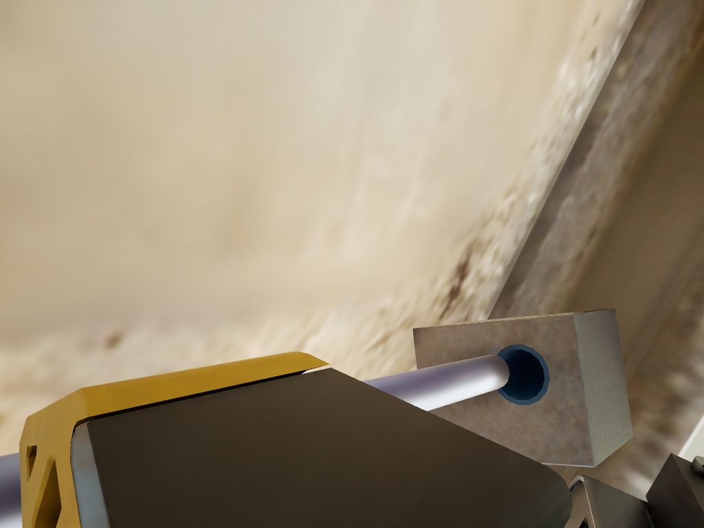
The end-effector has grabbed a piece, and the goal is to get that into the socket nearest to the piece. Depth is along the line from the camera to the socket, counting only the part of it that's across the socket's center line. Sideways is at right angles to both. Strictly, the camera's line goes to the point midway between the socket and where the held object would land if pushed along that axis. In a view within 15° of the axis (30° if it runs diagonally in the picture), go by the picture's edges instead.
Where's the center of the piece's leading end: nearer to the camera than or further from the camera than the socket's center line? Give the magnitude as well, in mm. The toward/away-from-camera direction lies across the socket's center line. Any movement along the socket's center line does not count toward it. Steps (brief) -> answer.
Leading end at (493, 371), socket at (519, 374)
Gap along the axis ≈ 3.2 mm
Pushed straight in, it lands at (497, 370)
Its miss has a component of 19.6 px further from the camera
Scale that way ≈ 2.78 px/mm
Offset = 19.6 / 2.78 = 7.1 mm
So: Further, 7.1 mm
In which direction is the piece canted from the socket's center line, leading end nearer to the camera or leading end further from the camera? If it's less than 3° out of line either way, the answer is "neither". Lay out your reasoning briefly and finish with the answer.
If it were straight, the piece would be seen about 27° from end-on
It's seen about 27° from end-on
Its back end leans 27 - 27 = 0°
So: neither
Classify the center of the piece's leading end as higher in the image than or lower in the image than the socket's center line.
Higher
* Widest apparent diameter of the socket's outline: 53 px
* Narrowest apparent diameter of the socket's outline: 46 px
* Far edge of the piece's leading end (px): (478, 376)
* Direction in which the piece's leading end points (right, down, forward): [0.63, 0.02, 0.78]
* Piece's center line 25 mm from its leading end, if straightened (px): (456, 382)
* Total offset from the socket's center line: 7.8 mm
